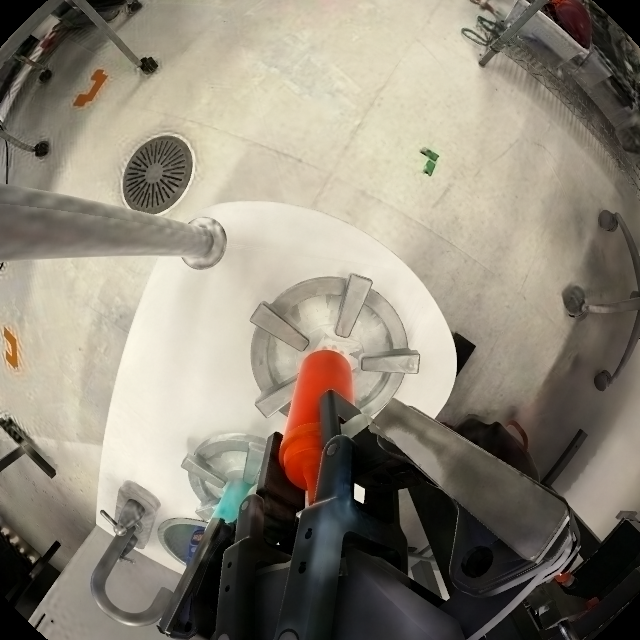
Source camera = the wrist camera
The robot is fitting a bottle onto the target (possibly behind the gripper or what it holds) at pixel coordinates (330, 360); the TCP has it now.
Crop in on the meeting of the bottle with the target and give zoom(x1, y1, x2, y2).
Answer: zoom(230, 290, 400, 460)
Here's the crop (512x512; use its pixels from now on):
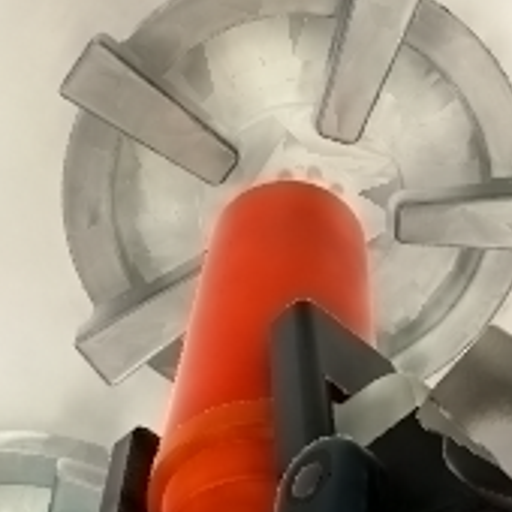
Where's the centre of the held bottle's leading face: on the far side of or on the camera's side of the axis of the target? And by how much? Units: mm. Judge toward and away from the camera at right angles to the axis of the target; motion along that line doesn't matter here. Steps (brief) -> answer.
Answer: Leading end at (287, 250), target at (302, 210)
Gap along the axis ≈ 35.7 mm
Pushed straight on, it lands at (284, 201)
Its miss has a component of 10.5 px towards the camera
Scale that way ≈ 3.54 px/mm
Offset = 10.5 / 3.54 = 3.0 mm
Answer: camera's side, 3.0 mm
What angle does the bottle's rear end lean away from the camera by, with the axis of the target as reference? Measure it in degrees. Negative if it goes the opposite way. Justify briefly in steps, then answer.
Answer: If it were straight, the bottle would be seen about 21° from end-on
It's seen about 27° from end-on
Its rear end leans 27 - 21 = 6° away from the camera, so its leading end points towards the camera
Answer: 6
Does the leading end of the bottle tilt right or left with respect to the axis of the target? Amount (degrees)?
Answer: right, 3°
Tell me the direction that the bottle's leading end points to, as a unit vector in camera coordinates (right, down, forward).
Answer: [0.03, -0.29, 0.96]
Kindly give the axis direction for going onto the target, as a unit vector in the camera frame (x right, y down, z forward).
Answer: [-0.01, -0.18, 0.98]
